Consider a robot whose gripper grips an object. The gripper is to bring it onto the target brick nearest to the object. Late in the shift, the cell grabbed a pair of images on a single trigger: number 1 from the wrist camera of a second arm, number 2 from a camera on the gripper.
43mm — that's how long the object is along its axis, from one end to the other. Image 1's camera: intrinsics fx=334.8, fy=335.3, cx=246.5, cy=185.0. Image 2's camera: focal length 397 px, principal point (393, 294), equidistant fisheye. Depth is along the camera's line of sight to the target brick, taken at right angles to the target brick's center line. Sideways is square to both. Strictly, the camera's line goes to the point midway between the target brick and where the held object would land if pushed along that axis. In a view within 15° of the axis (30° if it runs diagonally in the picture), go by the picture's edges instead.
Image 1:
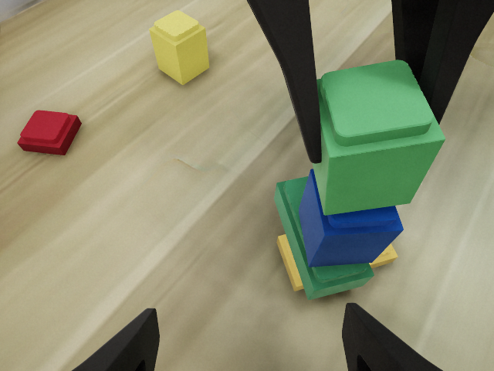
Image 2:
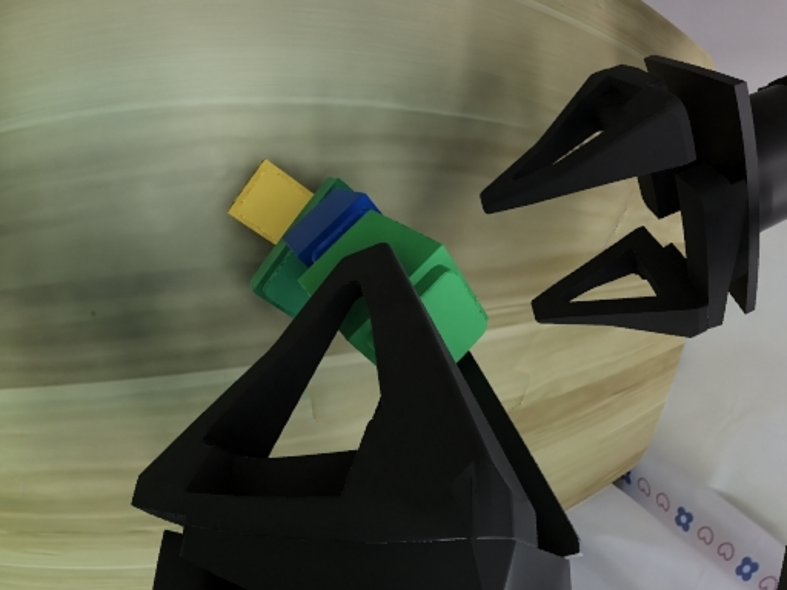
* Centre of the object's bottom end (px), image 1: (355, 175)
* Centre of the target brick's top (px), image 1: (358, 191)
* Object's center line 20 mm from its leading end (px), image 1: (362, 144)
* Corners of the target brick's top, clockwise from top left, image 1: (319, 166), (380, 163), (401, 219), (332, 223)
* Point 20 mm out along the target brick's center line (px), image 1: (374, 162)
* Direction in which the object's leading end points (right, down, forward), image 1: [0.15, 0.51, 0.85]
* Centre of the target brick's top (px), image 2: (364, 258)
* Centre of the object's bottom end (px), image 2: (361, 274)
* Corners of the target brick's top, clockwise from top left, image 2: (310, 259), (369, 203), (413, 259), (360, 311)
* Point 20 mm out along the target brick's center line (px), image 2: (387, 273)
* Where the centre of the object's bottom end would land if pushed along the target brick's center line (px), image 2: (356, 271)
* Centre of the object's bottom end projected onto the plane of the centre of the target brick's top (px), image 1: (352, 182)

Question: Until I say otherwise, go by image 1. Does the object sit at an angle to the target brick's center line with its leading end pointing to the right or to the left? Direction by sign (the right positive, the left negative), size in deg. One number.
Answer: 7

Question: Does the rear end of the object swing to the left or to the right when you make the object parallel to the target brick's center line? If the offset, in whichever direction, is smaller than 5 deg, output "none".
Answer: Right

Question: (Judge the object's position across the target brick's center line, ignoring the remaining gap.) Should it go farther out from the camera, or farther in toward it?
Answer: Farther in toward the camera, 3.1 mm.

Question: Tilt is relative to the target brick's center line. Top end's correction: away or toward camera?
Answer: away

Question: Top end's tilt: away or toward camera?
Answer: toward

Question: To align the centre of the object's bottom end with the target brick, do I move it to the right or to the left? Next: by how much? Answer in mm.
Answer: 3.8 mm right

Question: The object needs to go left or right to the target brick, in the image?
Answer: Right
